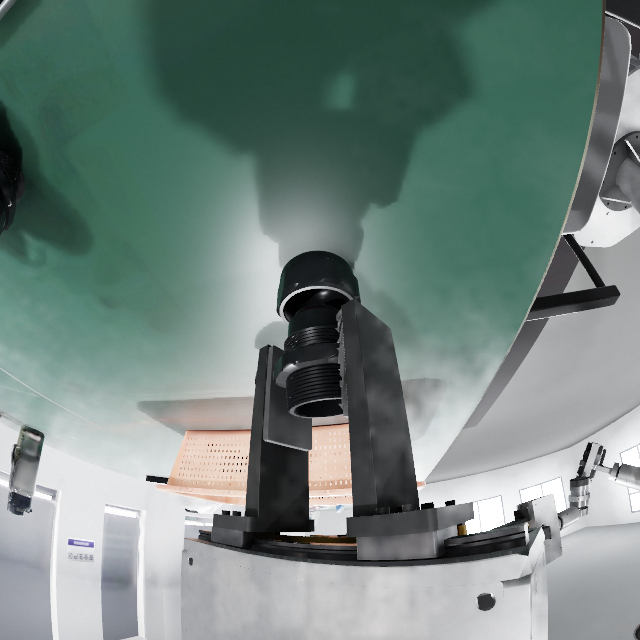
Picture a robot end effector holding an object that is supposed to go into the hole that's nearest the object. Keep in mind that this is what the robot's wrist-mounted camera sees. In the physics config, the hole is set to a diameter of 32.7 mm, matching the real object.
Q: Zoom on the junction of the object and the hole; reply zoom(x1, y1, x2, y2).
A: zoom(210, 220, 420, 430)
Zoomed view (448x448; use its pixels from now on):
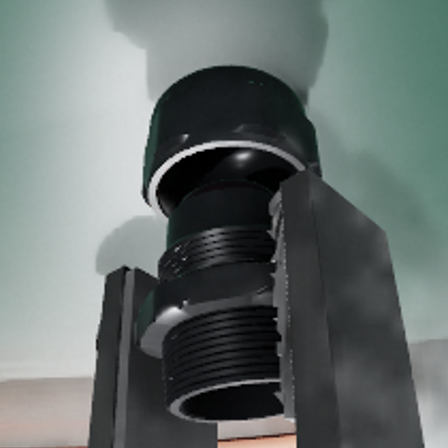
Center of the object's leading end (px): (227, 204)
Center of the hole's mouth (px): (231, 195)
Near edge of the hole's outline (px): (229, 147)
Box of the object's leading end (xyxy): [177, 175, 277, 229]
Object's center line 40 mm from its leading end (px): (246, 376)
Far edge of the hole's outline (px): (232, 236)
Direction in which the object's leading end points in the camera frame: [-0.10, -0.85, 0.51]
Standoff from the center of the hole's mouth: 2 mm
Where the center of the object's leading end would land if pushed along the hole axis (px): (227, 195)
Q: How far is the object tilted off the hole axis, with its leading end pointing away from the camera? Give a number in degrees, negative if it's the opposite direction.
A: -5
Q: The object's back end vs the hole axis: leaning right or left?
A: Right
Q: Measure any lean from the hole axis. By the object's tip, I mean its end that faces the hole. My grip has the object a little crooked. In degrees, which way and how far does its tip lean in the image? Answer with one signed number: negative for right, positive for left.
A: 4°
